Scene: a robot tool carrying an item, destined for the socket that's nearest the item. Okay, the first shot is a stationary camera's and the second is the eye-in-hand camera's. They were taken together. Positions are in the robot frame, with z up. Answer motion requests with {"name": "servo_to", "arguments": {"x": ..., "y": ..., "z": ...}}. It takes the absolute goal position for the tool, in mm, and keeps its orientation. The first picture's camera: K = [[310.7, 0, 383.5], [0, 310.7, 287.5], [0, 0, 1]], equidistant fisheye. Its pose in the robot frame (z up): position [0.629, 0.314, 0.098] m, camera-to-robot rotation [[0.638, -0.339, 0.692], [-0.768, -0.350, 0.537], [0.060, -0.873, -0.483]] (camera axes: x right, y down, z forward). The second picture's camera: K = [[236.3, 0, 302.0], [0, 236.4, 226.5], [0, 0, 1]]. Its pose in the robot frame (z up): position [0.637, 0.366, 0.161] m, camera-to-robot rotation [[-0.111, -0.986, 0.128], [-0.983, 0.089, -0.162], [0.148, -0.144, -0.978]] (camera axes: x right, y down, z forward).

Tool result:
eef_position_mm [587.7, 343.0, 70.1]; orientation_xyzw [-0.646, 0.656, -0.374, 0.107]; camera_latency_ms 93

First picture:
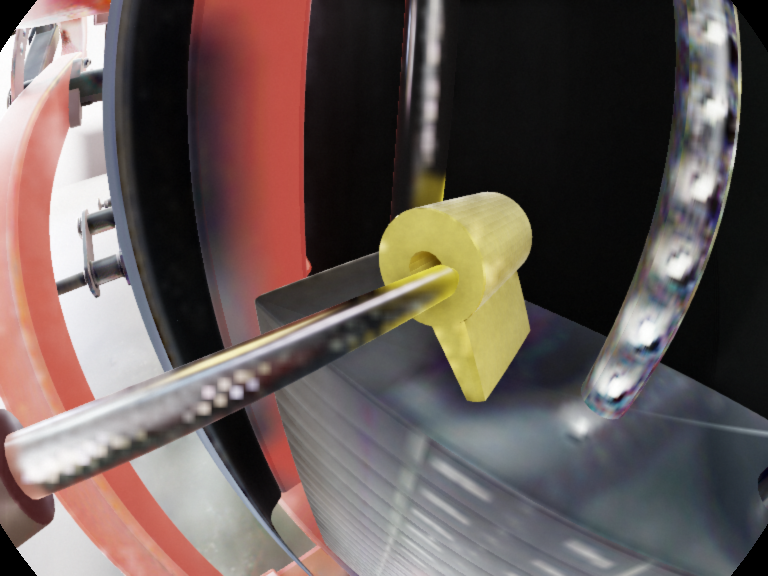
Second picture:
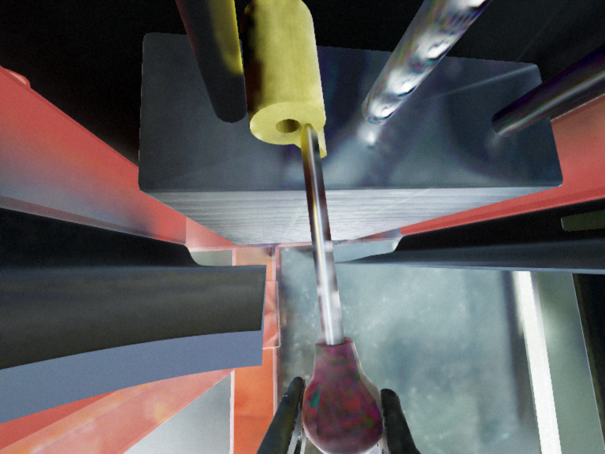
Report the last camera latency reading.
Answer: 93 ms
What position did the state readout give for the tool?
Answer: [587.7, 343.0, 70.1]
